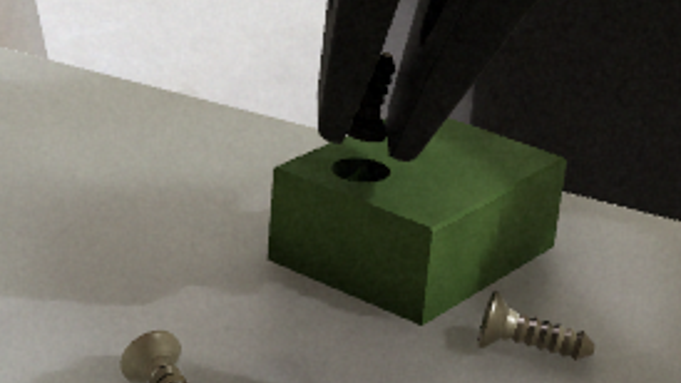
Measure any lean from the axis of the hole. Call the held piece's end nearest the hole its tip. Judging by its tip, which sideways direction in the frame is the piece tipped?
Left
